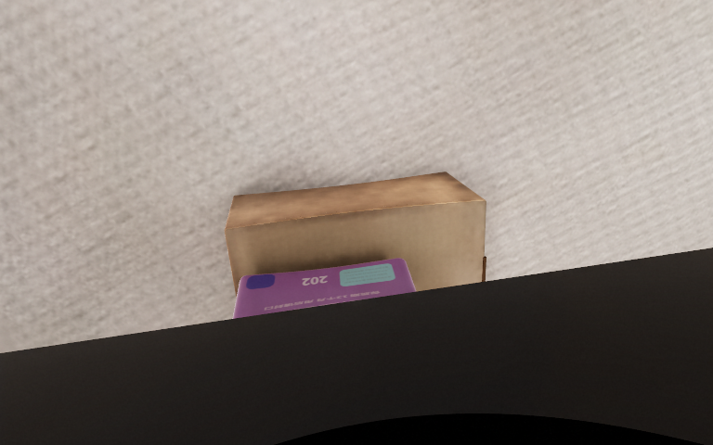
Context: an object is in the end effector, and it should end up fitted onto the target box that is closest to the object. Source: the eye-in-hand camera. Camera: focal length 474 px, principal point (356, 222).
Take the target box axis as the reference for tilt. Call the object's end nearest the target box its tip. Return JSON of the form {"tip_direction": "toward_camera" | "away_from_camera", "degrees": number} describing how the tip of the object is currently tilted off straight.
{"tip_direction": "toward_camera", "degrees": 4}
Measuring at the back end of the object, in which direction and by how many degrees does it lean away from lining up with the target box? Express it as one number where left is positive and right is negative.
+4°
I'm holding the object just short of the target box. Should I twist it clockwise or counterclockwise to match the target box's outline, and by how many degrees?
Clockwise, 4 degrees.
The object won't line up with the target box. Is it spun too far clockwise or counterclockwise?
It's spun 4° too far counterclockwise.
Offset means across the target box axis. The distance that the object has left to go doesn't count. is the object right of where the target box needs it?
no
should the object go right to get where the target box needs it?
yes
